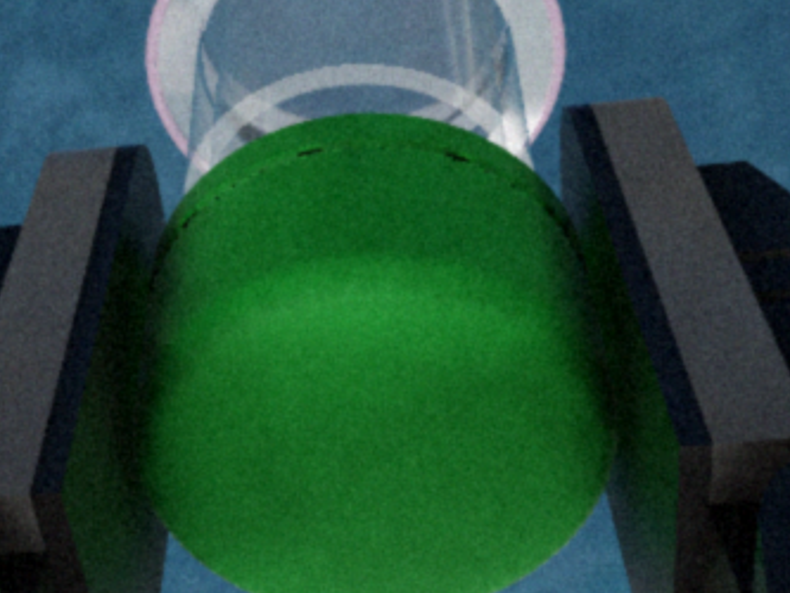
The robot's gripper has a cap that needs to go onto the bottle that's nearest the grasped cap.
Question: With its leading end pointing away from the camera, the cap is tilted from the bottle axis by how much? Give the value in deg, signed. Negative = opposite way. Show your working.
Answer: Leading end at [367, 299]
10 mm back along its center line: [372, 393]
If it were straight, that would be at [371, 407]
The difference has a component of 13.0 px closer to the camera
At about 10.21 px/mm, that's 13.0 / 10.21 = 1.3 mm
Its rear end leans asin(1.3 / 10) = 7° that way, so its leading end points farther from the camera
So: 7
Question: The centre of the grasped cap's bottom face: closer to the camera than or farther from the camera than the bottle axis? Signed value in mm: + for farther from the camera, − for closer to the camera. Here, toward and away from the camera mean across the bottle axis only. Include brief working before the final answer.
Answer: Leading end at [367, 299], bottle at [359, 208]
Gap along the axis ≈ 4.1 mm
Pushed straight on, it lands at [366, 259]
Its miss has a component of 50.5 px farther from the camera
Scale that way ≈ 10.33 px/mm
Offset = 50.5 / 10.33 = 4.9 mm
So: 4.9
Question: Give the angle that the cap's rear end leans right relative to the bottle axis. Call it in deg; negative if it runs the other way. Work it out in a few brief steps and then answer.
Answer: Leading end at [367, 299]
10 mm back along its center line: [372, 393]
If it were straight, that would be at [371, 407]
The difference has a component of 0.7 px right
At about 15.42 px/mm, that's 0.7 / 15.42 = 0.0 mm
Its rear end leans asin(0.0 / 10) = 0° that way
So: 0
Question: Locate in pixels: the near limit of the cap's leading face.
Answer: [361, 111]
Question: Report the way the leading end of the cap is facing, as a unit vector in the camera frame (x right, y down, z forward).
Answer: [0.01, -0.55, 0.83]
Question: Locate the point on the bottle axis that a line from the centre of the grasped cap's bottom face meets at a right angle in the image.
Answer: [360, 248]
